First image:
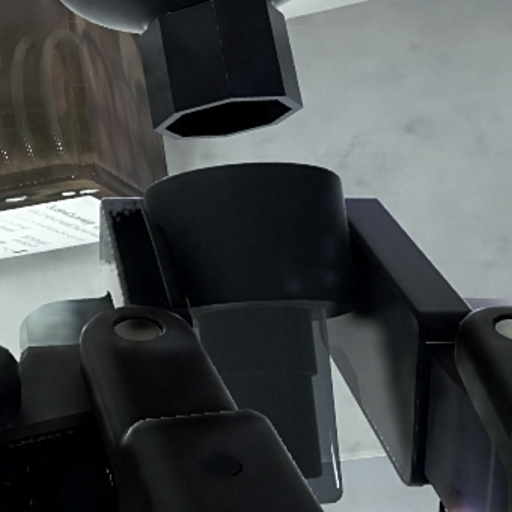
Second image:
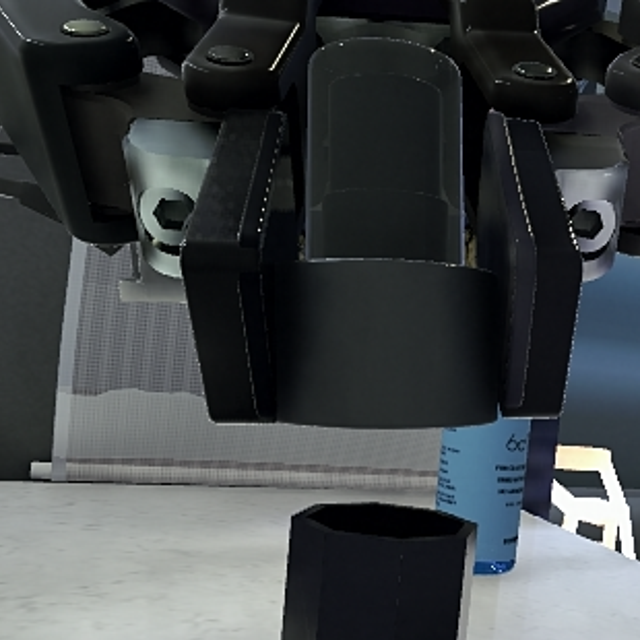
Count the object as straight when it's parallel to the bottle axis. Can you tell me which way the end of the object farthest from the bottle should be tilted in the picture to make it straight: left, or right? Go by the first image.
Right
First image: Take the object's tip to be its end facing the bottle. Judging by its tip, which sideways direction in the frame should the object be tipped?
Left
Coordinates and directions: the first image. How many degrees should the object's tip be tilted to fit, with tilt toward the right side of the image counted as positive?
-5°
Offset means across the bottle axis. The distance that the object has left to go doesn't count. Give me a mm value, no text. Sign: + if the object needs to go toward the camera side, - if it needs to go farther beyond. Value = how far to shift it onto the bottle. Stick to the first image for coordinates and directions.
-4.6
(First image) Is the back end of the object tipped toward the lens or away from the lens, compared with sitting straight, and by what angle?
Toward the lens, 2°
